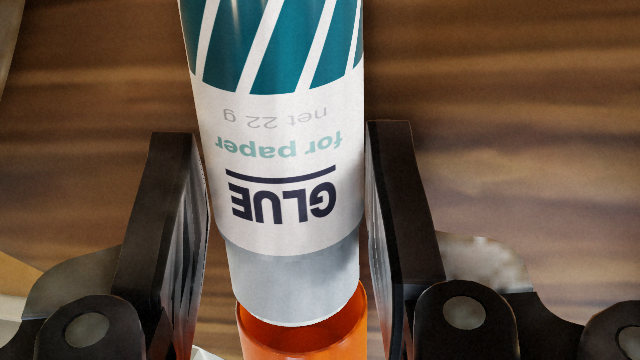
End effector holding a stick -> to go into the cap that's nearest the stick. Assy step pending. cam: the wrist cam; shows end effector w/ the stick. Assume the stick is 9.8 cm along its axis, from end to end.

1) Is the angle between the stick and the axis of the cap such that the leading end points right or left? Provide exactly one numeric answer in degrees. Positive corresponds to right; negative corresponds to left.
0
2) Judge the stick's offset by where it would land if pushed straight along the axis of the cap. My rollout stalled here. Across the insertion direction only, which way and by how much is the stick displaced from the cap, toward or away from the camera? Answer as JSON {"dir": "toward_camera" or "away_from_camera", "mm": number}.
{"dir": "toward_camera", "mm": 3.7}
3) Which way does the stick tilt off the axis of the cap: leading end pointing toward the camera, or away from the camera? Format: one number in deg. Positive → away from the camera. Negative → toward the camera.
-3
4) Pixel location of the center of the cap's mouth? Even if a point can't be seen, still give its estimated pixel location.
(300, 302)
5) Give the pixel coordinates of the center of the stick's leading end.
(296, 286)
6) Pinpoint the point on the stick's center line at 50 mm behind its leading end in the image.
(274, 47)
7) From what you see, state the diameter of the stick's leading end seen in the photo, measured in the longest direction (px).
116 px
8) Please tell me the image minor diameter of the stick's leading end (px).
82 px
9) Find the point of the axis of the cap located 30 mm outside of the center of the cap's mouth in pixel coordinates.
(290, 189)
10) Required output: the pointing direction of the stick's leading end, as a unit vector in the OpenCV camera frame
[0.05, 0.82, 0.58]
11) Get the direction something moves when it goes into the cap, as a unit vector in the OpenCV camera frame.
[0.05, 0.78, 0.62]
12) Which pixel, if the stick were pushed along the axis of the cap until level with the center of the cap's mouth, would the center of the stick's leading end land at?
(299, 316)
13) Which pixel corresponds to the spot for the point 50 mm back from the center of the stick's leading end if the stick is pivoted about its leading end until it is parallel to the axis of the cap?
(273, 55)
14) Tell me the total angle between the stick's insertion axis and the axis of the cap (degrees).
3 deg
